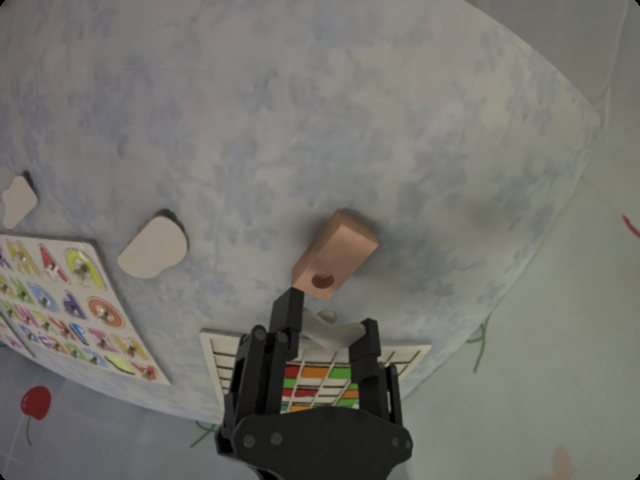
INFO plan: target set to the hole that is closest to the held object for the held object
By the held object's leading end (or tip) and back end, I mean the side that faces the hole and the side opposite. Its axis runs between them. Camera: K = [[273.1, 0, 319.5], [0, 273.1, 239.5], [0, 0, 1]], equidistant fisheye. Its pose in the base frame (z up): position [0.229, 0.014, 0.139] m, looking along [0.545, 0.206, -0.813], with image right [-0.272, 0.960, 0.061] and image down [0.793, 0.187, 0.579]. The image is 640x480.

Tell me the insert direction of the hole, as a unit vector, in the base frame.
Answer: [0.00, 0.00, -1.00]
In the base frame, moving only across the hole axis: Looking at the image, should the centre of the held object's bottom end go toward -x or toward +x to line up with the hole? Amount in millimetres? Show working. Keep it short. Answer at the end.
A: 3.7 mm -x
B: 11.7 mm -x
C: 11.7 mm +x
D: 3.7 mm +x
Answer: Move to the right ≈ 0.3 mm, along [-0.35, 0.94, 0.00]
Move further from the camera ≈ -3.8 mm, along [0.94, 0.35, 0.00]
x: 0.3 × -0.35 + -3.8 × 0.94 = -3.7 mm
Answer: A
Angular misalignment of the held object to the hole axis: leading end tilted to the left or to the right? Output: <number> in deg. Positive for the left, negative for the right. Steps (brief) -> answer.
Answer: Leading end at (325, 313)
10 mm back along its center line: (327, 327)
If it were straight, that would be at (327, 327)
The difference has a component of 0.2 px to the right
At about 1.86 px/mm, that's 0.2 / 1.86 = 0.1 mm
Its back end leans asin(0.1 / 10) = 1° that way, so its leading end points to the left
Answer: 1
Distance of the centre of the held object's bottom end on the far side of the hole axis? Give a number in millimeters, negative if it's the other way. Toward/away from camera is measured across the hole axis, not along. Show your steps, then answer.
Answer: Leading end at (325, 313), hole at (322, 280)
Gap along the axis ≈ 22.8 mm
Pushed straight in, it lands at (322, 285)
Its miss has a component of 4.3 px further from the camera
Scale that way ≈ 1.15 px/mm
Offset = 4.3 / 1.15 = 3.7 mm
Answer: 3.7
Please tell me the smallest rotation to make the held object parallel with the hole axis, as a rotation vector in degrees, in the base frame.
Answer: [1, 0, 0]
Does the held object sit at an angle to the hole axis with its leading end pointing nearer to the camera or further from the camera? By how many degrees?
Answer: 0 degrees
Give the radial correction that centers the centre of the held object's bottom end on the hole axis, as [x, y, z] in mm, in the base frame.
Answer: [-3.6, -1.1, 0.0]
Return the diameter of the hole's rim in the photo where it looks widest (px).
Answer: 23
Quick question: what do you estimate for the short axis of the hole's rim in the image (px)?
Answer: 16
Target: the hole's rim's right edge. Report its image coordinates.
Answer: (334, 279)
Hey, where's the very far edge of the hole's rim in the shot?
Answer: (323, 288)
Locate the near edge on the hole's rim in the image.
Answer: (321, 272)
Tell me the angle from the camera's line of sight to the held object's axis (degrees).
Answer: 51
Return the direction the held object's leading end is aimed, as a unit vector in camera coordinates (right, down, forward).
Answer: [-0.07, -0.58, 0.81]
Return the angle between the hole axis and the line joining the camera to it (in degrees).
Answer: 44
